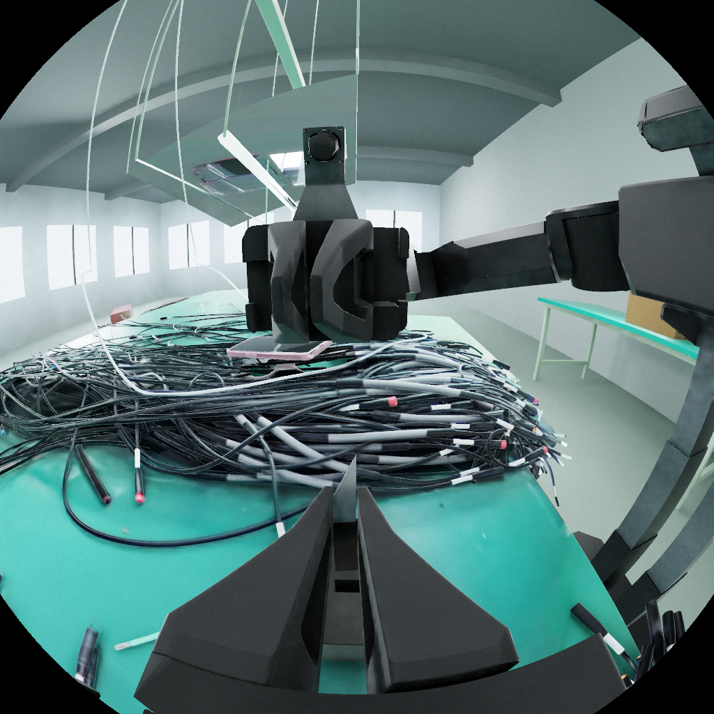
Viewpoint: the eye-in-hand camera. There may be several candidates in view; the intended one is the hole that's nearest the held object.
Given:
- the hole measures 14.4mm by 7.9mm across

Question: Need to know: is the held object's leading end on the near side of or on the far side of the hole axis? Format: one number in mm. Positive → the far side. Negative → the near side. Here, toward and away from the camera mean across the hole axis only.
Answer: -4.1
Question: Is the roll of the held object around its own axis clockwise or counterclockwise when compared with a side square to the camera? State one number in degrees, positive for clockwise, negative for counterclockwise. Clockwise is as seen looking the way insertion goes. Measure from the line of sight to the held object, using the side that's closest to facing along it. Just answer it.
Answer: -4
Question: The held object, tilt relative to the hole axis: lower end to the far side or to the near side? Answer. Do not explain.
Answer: Near side
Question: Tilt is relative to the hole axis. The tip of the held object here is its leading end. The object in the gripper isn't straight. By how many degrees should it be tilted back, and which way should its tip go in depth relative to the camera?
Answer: 3°, tip away from the camera
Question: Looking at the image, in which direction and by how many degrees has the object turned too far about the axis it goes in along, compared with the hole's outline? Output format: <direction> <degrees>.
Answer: counterclockwise 6
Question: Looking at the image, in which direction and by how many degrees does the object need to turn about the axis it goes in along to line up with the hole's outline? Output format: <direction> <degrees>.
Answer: clockwise 6
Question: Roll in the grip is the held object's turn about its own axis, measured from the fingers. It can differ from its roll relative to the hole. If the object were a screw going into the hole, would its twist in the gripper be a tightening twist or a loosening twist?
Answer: It would be a loosening twist of 6 degrees.
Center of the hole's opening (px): [348, 586]
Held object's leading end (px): [347, 568]
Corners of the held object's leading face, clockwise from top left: [335, 565], [358, 564], [359, 571], [335, 572]
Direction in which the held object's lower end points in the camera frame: [0.00, 0.96, 0.28]
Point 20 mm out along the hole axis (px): [348, 567]
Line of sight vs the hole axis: 27 degrees
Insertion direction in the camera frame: [-0.01, 0.95, 0.32]
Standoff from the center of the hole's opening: 26.1 mm
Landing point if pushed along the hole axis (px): [347, 592]
